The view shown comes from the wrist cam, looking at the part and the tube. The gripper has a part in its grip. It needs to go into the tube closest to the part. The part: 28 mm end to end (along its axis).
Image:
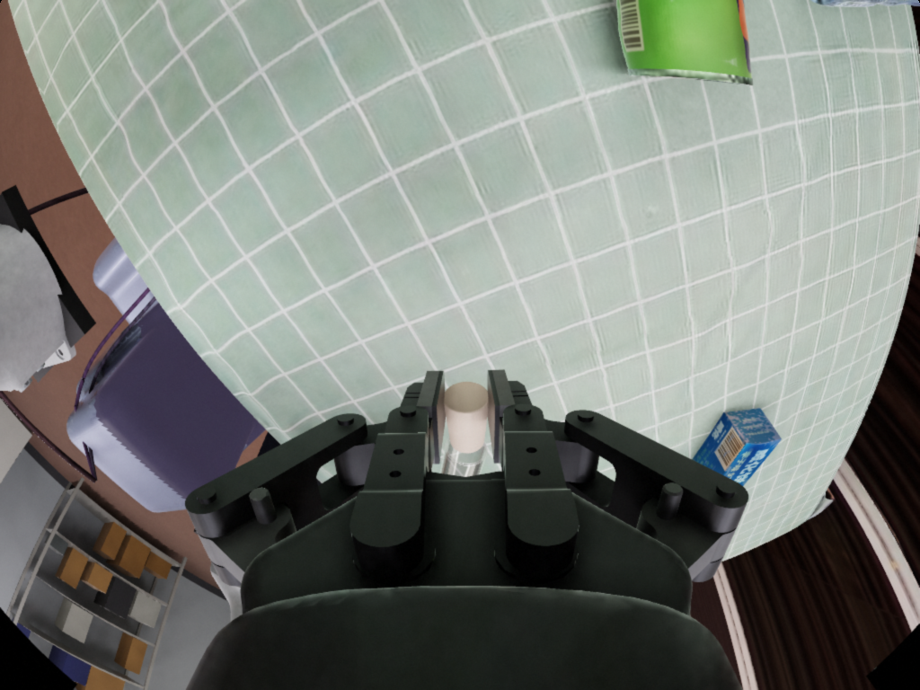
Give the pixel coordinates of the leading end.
(467, 440)
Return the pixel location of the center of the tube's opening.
(466, 447)
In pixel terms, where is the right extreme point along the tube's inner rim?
(485, 452)
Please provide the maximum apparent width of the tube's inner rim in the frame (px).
38 px
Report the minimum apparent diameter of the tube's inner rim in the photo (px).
29 px
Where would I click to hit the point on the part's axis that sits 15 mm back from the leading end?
(466, 418)
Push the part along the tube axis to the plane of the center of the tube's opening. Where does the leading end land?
(466, 444)
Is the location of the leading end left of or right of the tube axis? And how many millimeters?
left, 0.5 mm
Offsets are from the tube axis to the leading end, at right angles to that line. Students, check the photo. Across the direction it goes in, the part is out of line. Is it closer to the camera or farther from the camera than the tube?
Farther
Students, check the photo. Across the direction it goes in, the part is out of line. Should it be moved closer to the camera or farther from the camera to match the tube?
Closer
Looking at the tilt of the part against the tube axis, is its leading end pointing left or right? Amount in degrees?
right, 10.1°
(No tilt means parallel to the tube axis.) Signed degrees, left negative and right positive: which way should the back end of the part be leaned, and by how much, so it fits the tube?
+10.1°
